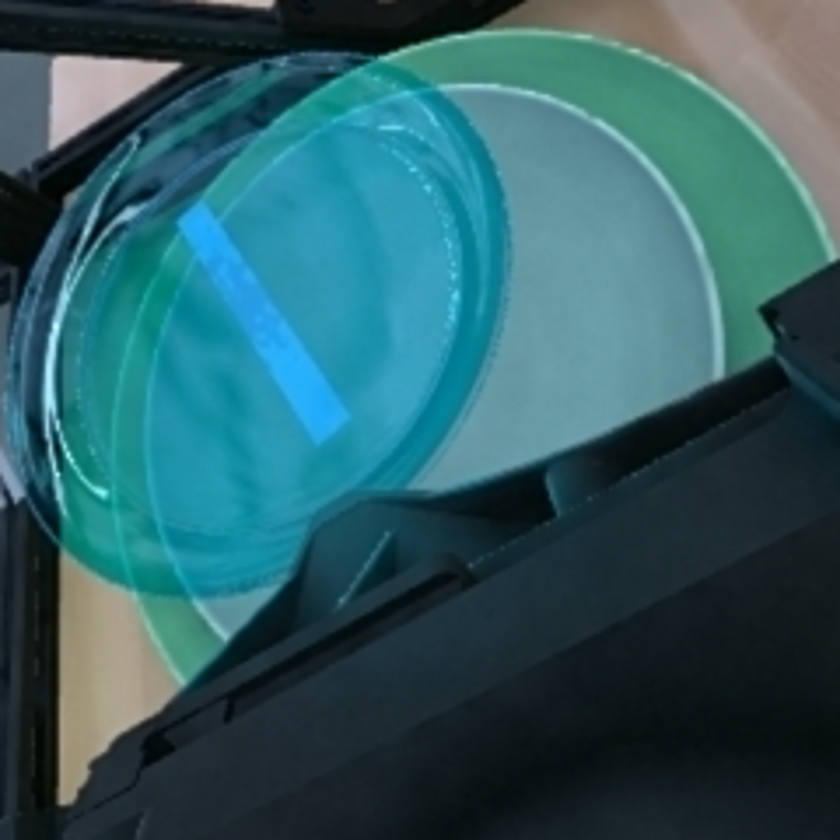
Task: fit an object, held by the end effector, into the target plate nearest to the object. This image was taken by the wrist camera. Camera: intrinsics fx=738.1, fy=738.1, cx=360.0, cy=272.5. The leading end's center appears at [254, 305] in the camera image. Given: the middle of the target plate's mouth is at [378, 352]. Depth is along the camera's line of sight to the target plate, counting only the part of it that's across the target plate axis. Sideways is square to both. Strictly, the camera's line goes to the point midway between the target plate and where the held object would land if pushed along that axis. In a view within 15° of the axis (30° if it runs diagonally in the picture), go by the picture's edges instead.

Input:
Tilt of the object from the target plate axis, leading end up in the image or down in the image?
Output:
down

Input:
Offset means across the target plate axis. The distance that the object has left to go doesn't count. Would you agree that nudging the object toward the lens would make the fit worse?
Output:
No

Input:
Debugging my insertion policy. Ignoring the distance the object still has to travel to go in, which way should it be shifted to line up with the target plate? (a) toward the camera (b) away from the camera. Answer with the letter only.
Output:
a

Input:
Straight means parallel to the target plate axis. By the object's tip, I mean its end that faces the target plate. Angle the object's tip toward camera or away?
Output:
toward

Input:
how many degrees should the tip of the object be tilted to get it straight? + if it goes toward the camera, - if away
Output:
+3°

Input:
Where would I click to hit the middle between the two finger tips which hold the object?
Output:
[345, 511]

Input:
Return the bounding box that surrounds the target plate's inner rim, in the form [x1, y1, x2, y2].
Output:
[149, 99, 708, 700]

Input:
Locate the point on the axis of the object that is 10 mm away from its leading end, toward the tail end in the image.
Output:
[235, 292]

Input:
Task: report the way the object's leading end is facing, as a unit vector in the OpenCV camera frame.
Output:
[0.41, 0.41, 0.81]

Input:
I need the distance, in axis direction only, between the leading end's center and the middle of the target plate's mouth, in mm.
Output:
42.2 mm

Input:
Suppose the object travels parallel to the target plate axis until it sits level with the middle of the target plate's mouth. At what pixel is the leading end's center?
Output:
[329, 350]
